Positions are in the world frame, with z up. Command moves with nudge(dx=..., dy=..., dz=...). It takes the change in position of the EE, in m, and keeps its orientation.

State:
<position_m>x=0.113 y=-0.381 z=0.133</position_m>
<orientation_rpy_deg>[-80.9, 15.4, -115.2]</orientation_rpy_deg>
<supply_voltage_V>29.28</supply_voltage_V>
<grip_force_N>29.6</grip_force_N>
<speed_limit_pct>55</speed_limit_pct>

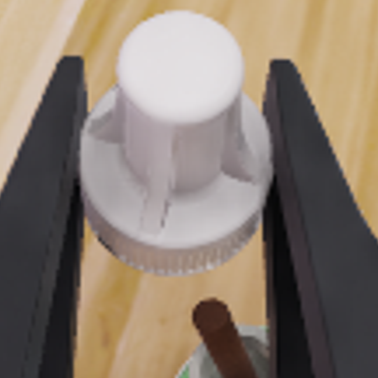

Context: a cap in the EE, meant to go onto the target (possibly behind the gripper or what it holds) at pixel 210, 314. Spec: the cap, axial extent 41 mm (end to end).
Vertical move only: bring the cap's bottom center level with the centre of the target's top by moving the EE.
nudge(dx=0.000, dy=0.000, dz=-0.036)
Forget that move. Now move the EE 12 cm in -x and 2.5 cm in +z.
nudge(dx=-0.120, dy=0.000, dz=0.025)
